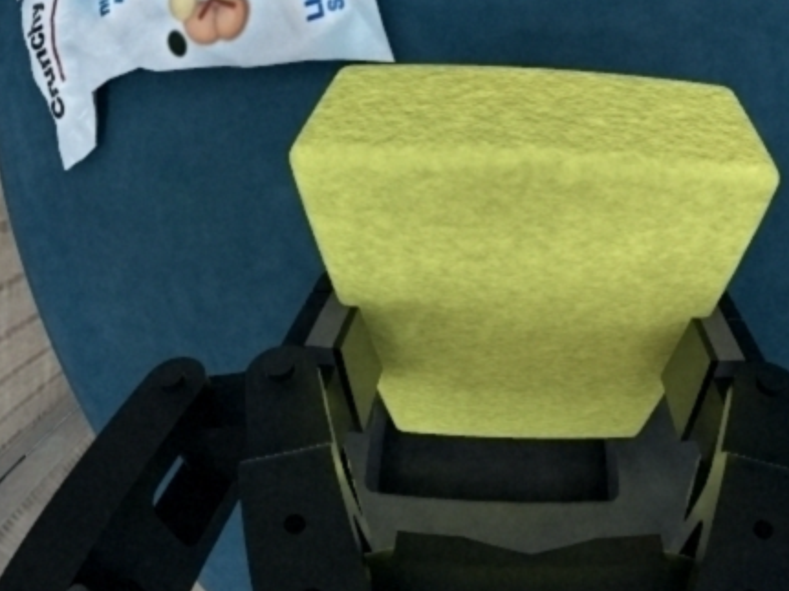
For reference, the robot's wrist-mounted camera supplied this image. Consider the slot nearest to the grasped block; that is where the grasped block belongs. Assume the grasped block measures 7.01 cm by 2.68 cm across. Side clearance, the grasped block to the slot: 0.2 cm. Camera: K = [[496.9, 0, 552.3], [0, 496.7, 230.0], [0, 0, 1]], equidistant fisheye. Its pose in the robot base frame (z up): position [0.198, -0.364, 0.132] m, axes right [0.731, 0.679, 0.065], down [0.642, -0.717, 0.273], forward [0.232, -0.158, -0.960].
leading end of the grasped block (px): (518, 398)
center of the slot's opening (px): (492, 451)
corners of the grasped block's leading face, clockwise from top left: (407, 355), (628, 361), (637, 438), (396, 432)
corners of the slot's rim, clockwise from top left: (376, 396), (612, 405), (620, 500), (363, 491)
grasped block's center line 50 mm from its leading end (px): (524, 300)
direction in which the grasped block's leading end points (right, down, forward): [-0.09, 0.69, 0.71]
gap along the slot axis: 7 mm
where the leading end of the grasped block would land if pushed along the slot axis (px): (517, 406)
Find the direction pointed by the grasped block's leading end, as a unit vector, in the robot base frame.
[0.55, -0.67, -0.50]
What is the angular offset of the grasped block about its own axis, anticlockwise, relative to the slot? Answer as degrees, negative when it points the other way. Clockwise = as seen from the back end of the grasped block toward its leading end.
0
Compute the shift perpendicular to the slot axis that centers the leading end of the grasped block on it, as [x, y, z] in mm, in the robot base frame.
[-0.6, -10.8, 12.6]
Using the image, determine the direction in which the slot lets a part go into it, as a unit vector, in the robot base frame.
[0.53, -0.65, -0.54]
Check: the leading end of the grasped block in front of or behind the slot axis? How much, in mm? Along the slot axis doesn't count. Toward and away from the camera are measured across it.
behind, 15 mm
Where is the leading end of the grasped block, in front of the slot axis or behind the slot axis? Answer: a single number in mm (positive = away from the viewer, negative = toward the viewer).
15
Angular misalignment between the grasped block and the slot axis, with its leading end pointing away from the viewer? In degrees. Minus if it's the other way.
-2
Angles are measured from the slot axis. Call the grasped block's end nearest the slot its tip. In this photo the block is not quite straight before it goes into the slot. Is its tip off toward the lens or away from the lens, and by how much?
Toward the lens, 2°
